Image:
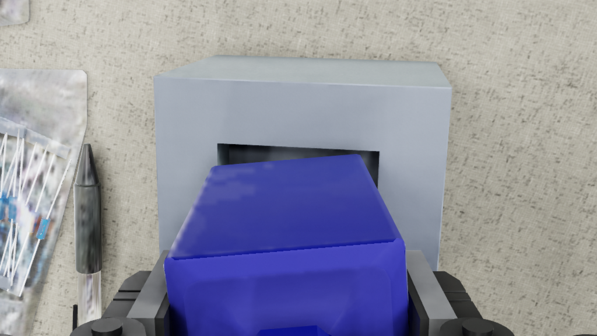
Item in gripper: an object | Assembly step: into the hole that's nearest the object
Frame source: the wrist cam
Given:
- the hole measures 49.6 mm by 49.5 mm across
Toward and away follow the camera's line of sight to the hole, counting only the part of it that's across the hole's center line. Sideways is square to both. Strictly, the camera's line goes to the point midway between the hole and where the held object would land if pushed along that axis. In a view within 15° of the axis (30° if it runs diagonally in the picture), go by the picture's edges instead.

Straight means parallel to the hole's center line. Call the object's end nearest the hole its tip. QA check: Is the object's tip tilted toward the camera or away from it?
The tip is tilted 4° away from the camera.
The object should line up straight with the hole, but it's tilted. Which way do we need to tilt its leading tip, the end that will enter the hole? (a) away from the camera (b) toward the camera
b
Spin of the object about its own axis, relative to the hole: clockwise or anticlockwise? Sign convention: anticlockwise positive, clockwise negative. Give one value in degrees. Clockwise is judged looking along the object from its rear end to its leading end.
+6
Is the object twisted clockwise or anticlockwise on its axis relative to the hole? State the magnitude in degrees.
Anticlockwise, 6 degrees
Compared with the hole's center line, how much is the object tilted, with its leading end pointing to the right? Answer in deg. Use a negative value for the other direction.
-7
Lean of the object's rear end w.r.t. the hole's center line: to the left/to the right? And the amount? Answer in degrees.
Right, 7 degrees
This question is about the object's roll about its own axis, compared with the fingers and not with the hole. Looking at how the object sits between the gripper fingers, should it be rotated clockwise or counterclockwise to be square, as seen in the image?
Clockwise
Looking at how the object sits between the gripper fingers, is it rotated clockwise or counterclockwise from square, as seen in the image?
Counterclockwise
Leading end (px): x=292, y=231
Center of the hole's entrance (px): x=295, y=224
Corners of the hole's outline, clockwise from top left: x=216, y=142, x=380, y=150, x=372, y=304, x=218, y=292
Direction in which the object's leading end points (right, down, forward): [-0.01, -0.22, 0.98]
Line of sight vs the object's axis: 18 degrees
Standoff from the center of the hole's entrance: 6 mm
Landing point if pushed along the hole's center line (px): x=295, y=224
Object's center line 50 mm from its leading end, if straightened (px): x=261, y=304
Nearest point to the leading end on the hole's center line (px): x=292, y=231
